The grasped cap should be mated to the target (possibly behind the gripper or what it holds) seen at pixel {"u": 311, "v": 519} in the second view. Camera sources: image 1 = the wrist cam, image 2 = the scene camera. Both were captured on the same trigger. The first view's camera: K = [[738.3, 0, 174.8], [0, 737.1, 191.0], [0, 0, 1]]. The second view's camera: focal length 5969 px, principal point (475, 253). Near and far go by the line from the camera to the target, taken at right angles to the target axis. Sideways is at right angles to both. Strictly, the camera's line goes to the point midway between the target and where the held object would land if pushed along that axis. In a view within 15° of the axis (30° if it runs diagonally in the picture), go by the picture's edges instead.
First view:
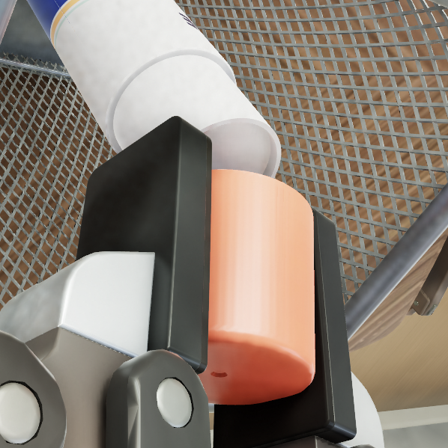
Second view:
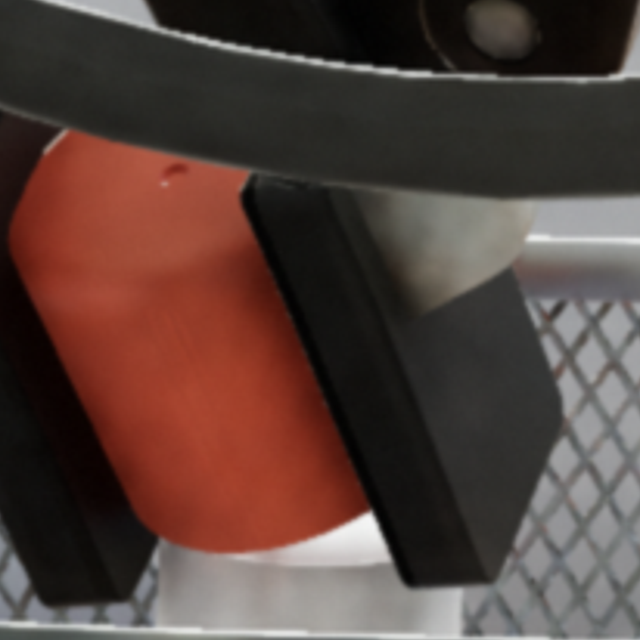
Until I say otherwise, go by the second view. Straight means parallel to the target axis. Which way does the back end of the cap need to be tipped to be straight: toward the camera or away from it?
The back end needs to be tipped away from the camera.
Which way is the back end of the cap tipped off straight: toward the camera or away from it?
The back end is tipped toward the camera.
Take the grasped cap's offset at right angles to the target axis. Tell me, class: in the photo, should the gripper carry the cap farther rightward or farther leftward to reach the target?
It should carry it farther rightward.
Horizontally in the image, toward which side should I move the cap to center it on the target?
The right.
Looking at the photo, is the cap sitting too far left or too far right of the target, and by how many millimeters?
Too far left, 1.5 mm
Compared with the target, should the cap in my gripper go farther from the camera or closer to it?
It should go farther from the camera.
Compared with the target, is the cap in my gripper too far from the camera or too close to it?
It's too close to the camera.
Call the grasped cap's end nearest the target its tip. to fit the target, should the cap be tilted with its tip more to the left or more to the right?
left
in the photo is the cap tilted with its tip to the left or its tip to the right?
right
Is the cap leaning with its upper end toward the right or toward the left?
Its upper end is leaning toward the left.
